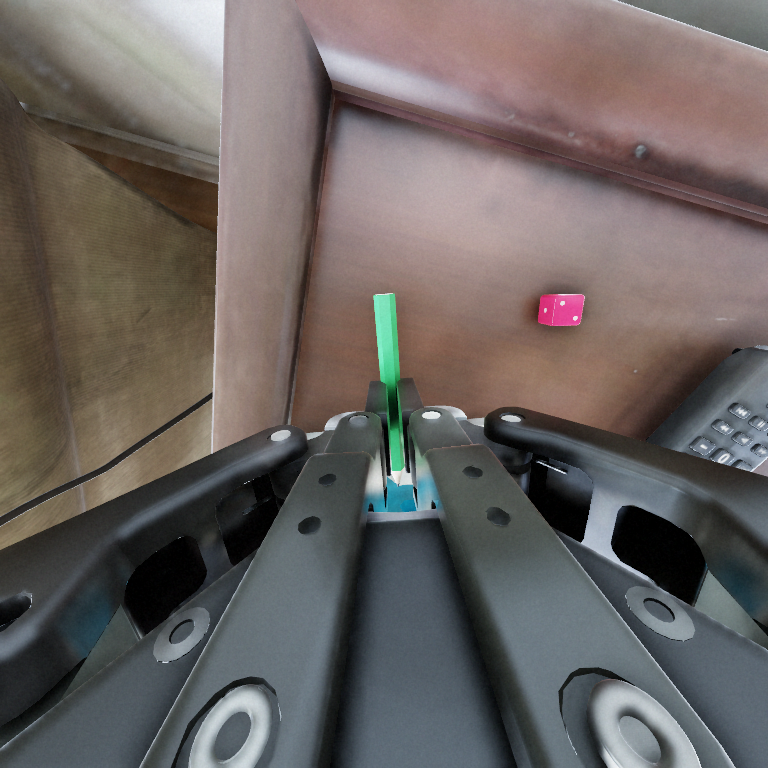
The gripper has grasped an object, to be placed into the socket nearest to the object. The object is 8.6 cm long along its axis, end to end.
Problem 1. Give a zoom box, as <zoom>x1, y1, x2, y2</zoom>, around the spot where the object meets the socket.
<zoom>350, 430, 450, 530</zoom>
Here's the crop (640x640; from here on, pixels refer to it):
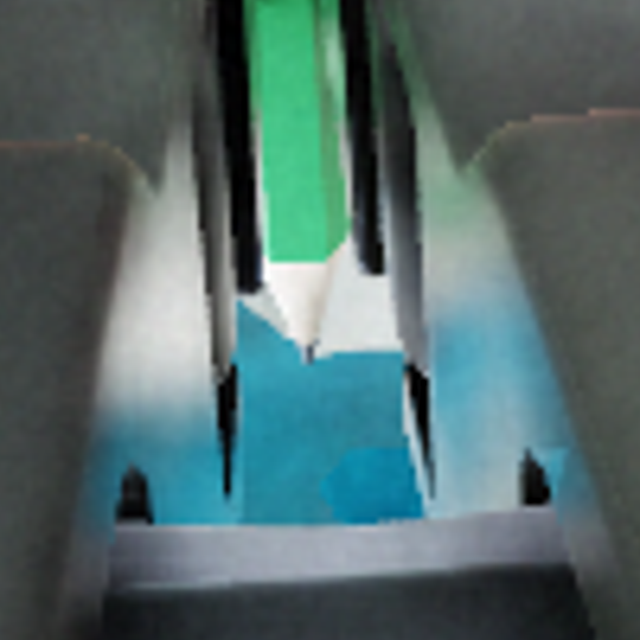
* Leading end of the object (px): x=308, y=363
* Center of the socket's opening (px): x=380, y=487
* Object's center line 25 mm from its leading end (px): x=287, y=63
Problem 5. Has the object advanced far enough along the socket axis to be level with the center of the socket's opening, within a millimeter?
No
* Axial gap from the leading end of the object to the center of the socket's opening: 7.1 mm
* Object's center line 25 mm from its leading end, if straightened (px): x=285, y=63
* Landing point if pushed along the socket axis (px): x=314, y=441
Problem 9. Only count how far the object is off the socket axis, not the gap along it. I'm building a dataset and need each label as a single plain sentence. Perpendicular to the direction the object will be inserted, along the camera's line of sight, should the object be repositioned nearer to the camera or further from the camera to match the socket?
It should be repositioned nearer to the camera.
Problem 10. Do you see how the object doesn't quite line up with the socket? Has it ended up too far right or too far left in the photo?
It's ended up too far left.
